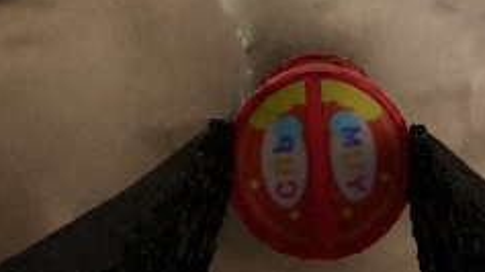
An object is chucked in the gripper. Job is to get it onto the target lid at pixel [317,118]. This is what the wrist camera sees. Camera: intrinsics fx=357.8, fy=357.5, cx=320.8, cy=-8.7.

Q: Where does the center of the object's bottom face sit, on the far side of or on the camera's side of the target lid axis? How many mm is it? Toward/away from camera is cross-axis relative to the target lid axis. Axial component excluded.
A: camera's side, 2.5 mm

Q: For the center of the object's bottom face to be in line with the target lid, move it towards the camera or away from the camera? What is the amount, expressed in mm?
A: away, 2.5 mm

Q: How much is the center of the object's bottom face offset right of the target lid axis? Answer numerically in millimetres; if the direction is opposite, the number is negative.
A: +0.7

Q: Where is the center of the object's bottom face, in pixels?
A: [319, 154]

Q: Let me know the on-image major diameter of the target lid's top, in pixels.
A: 131 px

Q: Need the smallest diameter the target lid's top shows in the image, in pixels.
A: 128 px

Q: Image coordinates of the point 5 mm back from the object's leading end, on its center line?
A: [319, 162]

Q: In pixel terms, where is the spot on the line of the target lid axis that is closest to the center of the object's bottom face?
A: [317, 163]

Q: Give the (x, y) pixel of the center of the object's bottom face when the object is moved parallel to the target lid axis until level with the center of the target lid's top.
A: [319, 111]

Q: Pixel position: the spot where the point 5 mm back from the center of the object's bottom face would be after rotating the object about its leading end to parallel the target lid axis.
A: [319, 162]
